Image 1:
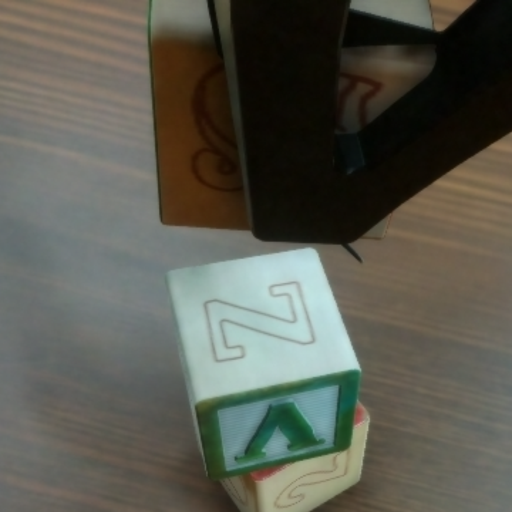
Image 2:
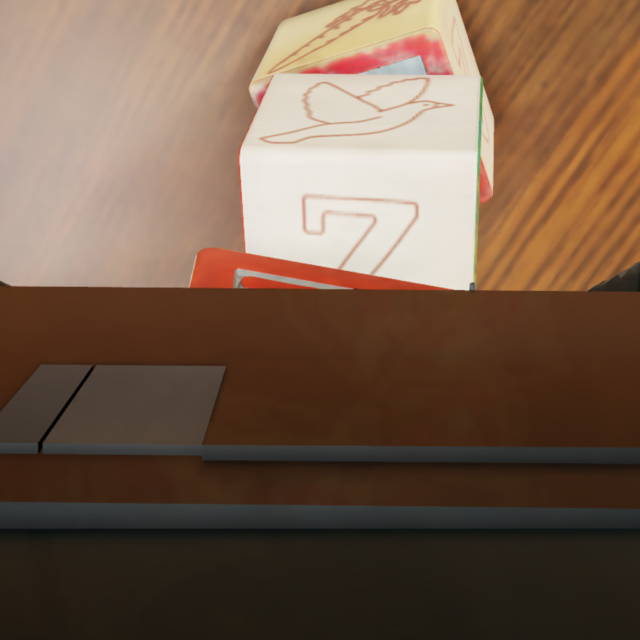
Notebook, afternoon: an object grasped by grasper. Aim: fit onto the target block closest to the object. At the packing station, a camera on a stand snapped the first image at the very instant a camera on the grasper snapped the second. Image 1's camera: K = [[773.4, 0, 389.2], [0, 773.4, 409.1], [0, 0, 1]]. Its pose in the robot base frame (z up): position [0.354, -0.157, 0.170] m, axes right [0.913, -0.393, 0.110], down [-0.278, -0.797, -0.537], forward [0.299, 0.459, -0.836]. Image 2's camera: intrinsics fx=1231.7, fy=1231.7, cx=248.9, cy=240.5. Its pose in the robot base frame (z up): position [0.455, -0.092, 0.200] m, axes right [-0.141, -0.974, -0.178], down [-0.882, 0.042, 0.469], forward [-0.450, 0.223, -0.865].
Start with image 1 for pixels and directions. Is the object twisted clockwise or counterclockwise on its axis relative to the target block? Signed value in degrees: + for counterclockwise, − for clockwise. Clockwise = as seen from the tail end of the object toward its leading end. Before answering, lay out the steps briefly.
Across its leading end, its midline runs from [164, 145] to [374, 164]
Matched to the target block, that would run from [166, 162] to [370, 148]
So it's rolled about 12° clockwise
=> -12
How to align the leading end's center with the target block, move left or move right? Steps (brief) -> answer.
Leading end at [272, 155], target block at [260, 317]
Gap along the axis ≈ 35.7 mm
Pushed straight on, it lands at [276, 313]
Its miss has a component of 16.1 px right
Scale that way ≈ 5.55 px/mm
Offset = 16.1 / 5.55 = 2.9 mm
=> left
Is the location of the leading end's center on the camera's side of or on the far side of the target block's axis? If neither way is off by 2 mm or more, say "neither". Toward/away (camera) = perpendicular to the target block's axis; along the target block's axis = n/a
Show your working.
Image 1: leading end at [272, 155], target block at [260, 317]
Image 2: leading end at [320, 396], target block at [357, 257]
Let g be the gap along the axis, d the offset away from image 1's camera, and s the offset to the right in image 1
s ≈ 2.9 mm
In image 1 it looks 23.2 mm out along the axis: 0.63 g + 0.77 d - 0.01 s = 23.2
In image 2 it looks -0.8 mm across the axis (right is positive): -1.0 d + 0.01 s = -0.8
Solving: g = 35.9 mm, d = 0.8 mm
=> neither
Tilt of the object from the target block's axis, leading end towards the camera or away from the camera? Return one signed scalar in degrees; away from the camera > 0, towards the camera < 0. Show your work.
If it were straight, the object would be seen about 50° from end-on
It's seen about 45° from end-on
Its tail end leans 50 - 45 = 5° towards the camera, so its leading end points away from the camera
=> 5
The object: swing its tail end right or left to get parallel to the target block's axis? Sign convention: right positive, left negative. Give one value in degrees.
-5
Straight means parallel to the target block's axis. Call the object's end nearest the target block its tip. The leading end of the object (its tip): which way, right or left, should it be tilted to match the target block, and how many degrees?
Right, 5°
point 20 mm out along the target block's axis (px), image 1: [256, 238]
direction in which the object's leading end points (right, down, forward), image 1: [-0.21, 0.44, 0.87]
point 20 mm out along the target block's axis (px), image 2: [340, 339]
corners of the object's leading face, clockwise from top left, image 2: [199, 242], [497, 294], [429, 535], [158, 488]
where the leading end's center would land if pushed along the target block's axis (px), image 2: [355, 236]
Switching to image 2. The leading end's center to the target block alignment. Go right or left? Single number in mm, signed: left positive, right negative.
-0.9
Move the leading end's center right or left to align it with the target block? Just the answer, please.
right
